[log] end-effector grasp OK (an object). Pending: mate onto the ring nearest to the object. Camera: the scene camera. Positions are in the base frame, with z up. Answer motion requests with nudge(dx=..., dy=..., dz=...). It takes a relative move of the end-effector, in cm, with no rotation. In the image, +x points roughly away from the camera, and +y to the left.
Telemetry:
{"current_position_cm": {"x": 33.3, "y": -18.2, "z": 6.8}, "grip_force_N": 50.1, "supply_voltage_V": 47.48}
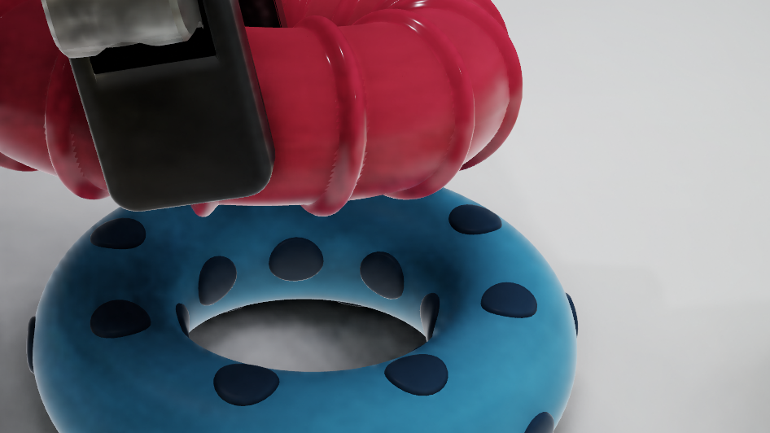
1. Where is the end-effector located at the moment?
{"x": 33.3, "y": -18.2, "z": 6.8}
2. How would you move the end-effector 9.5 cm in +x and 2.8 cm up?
nudge(dx=9.5, dy=0.0, dz=2.8)
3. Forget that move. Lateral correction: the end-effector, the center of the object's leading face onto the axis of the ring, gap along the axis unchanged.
nudge(dx=0.0, dy=-1.4, dz=0.0)
